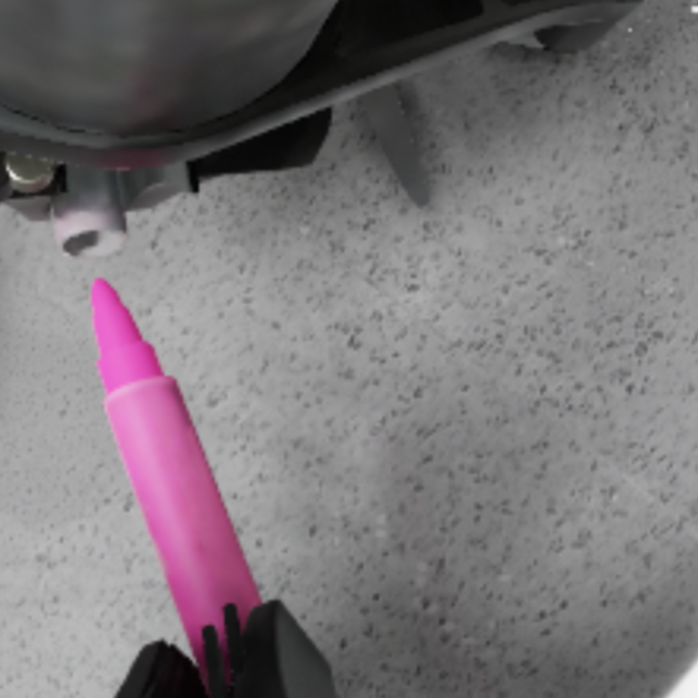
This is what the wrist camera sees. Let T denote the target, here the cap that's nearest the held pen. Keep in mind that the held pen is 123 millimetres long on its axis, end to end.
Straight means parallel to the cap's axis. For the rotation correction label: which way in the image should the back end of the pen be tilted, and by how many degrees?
Left, 11°
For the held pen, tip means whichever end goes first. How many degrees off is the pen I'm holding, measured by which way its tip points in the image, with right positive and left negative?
-11°
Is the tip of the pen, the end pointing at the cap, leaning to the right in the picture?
No
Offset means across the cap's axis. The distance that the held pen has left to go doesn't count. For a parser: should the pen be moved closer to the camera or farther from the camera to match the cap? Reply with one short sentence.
It should be moved farther from the camera.
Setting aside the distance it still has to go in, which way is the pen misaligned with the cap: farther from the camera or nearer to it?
Nearer
